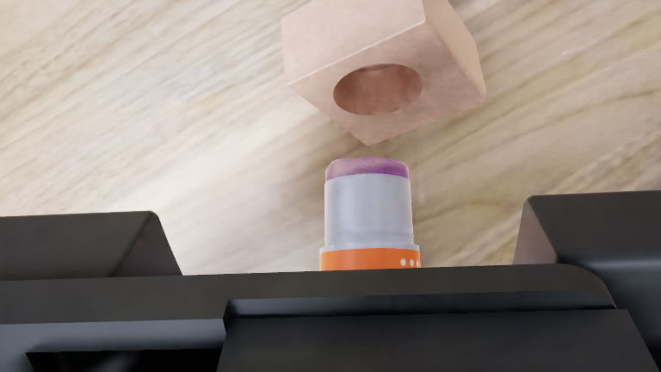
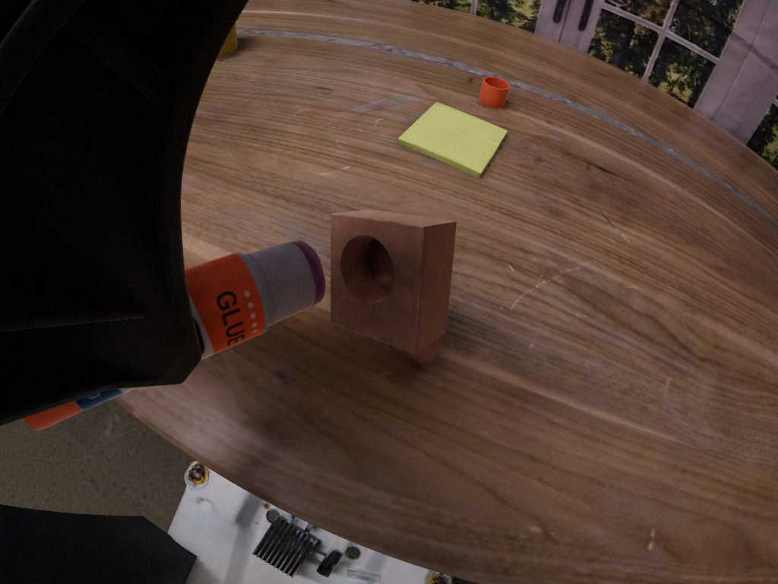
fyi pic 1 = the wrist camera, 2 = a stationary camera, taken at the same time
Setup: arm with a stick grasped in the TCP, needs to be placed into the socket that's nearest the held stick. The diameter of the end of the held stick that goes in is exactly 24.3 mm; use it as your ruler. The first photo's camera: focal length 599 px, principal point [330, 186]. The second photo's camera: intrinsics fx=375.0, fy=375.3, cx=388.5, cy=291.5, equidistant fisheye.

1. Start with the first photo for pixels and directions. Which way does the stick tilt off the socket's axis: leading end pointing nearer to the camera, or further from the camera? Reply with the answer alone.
nearer

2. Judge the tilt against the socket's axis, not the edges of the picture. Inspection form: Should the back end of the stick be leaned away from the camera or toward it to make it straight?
The back end should be leaned 12° toward the camera.

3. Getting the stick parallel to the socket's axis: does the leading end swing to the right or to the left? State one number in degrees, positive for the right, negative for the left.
-5

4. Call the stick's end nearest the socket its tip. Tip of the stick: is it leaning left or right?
Right.

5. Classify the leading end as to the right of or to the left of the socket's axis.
left

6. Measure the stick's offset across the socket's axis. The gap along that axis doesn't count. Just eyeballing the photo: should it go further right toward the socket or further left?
It should go further right.
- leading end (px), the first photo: [366, 164]
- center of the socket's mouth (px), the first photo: [378, 91]
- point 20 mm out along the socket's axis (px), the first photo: [386, 149]
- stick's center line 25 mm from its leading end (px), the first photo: [368, 251]
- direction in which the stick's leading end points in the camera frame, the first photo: [-0.02, -0.98, 0.22]
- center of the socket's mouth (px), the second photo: [365, 269]
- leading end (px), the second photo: [310, 270]
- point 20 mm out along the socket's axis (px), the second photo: [329, 280]
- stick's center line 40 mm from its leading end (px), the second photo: [204, 309]
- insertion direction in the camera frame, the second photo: [0.60, -0.23, 0.77]
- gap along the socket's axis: 24 mm
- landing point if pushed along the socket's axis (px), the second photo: [355, 258]
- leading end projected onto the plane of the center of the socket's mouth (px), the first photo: [357, 92]

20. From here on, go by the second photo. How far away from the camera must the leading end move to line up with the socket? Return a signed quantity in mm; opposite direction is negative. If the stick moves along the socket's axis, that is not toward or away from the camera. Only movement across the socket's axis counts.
-4

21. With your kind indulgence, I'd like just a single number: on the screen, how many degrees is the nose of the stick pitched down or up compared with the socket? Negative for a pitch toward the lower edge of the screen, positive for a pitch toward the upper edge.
+4°

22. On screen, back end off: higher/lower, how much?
Lower, 4°
